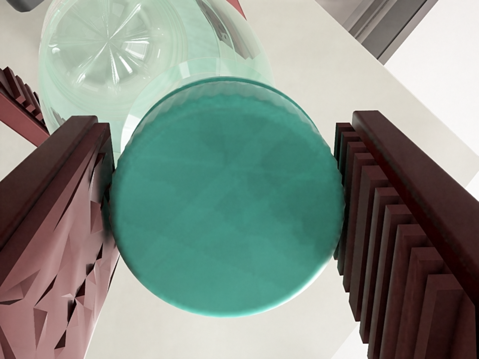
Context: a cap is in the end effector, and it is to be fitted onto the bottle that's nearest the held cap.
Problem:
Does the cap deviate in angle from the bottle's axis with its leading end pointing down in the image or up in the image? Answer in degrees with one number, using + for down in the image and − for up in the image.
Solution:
4
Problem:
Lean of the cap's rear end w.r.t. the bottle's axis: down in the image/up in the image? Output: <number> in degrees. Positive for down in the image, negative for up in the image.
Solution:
-4
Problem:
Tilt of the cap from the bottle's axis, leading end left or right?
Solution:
right
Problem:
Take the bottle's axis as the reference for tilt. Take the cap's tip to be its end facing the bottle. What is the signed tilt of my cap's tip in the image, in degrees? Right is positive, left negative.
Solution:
17°
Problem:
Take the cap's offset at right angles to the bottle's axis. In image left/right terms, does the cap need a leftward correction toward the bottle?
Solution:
No
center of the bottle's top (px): (211, 147)
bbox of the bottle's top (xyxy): [121, 58, 291, 228]
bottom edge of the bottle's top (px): (212, 227)
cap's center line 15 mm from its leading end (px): (227, 211)
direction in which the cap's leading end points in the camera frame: [-0.03, -0.30, 0.95]
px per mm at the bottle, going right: 5.1
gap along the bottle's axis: 15.2 mm
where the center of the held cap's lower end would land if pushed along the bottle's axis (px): (202, 150)
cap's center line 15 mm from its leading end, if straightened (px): (259, 216)
